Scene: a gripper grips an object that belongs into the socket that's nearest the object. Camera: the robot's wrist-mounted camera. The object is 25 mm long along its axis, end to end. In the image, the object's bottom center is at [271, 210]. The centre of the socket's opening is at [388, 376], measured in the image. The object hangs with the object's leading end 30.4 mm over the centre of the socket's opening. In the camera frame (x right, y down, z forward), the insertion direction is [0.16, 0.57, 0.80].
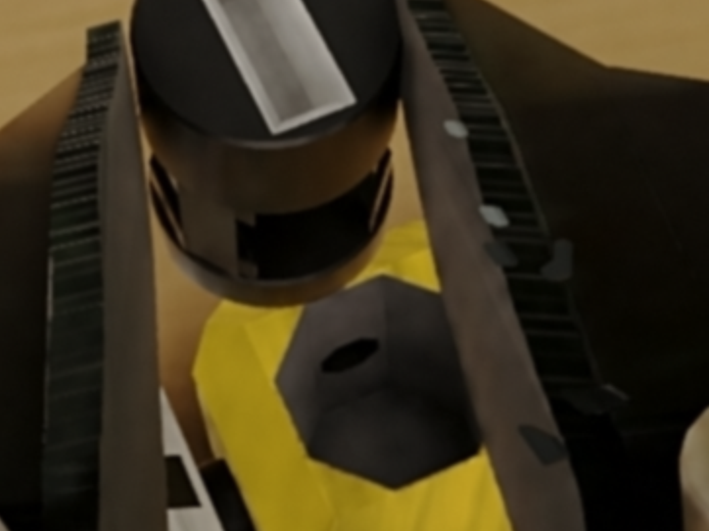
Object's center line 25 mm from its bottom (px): [265, 27]
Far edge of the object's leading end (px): [262, 110]
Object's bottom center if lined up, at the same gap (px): [379, 210]
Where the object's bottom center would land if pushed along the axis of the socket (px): [296, 375]

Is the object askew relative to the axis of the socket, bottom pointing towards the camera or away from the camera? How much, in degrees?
0°

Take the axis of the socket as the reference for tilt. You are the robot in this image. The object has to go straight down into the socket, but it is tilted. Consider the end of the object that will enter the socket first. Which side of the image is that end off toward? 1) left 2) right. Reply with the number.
1

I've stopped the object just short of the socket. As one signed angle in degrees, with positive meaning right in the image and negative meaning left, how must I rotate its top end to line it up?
-3°

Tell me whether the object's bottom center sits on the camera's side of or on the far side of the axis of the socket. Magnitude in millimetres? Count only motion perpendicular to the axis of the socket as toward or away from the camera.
Far side, 0.7 mm

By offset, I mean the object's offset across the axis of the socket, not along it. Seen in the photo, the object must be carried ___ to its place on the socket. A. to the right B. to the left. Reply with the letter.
A

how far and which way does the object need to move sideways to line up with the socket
7.6 mm right
